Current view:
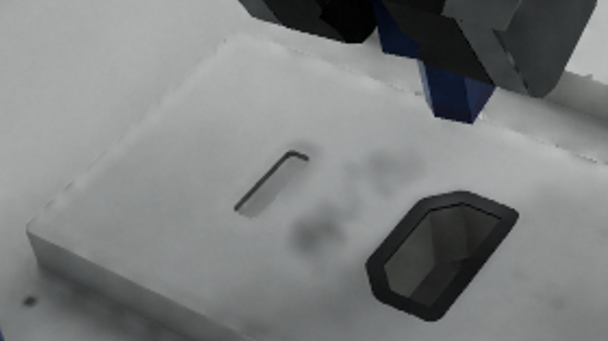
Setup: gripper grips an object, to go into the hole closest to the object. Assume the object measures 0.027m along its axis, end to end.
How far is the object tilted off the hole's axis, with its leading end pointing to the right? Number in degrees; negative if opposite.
5
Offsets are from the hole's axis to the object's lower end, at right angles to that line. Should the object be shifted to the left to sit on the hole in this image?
Yes
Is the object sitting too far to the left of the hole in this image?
No
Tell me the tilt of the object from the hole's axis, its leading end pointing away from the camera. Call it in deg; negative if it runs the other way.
-2
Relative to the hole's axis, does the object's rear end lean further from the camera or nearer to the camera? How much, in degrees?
further, 2 degrees
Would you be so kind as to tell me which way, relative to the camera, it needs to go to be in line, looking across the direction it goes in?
Toward the camera
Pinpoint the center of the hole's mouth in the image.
(436, 249)
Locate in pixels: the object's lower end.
(473, 75)
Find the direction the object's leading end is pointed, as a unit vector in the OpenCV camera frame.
[0.15, 0.72, 0.68]
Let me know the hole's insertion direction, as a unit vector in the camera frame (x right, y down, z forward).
[0.07, 0.71, 0.70]
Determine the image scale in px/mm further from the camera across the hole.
5.4
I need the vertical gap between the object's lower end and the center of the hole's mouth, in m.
0.0223 m
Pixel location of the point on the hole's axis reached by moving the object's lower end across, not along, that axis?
(423, 129)
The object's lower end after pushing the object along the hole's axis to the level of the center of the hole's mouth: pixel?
(481, 195)
